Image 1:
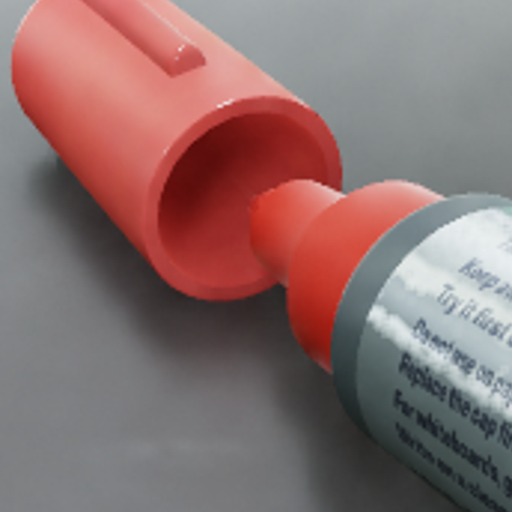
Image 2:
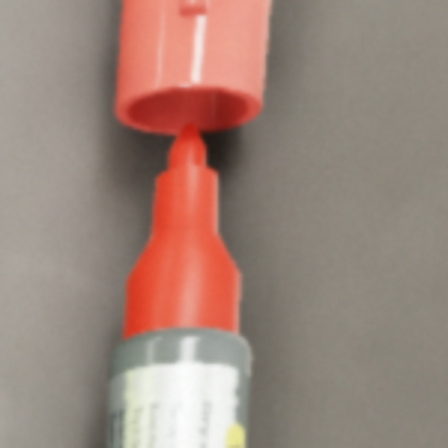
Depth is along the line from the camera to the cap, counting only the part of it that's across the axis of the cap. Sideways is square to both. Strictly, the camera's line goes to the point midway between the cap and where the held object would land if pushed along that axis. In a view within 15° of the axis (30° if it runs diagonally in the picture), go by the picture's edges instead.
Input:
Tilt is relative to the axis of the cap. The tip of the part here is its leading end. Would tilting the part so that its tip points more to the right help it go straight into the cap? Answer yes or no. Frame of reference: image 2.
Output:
yes
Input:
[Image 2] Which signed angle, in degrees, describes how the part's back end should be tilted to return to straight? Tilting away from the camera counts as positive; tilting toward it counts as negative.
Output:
+7.5°
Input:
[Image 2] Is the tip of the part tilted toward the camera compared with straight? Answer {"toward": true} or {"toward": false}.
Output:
{"toward": false}
